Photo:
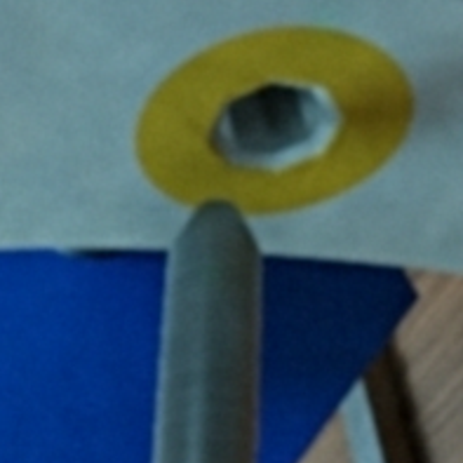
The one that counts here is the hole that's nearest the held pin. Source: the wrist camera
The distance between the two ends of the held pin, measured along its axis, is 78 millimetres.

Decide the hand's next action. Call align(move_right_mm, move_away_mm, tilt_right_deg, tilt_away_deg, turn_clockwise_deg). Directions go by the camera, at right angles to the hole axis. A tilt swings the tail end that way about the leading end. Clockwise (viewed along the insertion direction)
align(7.0, -1.9, 12, 3, 0)
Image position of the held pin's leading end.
(217, 211)
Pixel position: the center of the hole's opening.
(276, 130)
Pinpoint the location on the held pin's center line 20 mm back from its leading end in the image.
(208, 402)
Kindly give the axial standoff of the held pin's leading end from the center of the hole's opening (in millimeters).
6.5 mm
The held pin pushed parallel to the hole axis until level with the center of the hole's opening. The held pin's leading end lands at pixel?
(206, 161)
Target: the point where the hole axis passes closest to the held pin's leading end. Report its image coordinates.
(291, 180)
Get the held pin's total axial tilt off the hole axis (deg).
12°
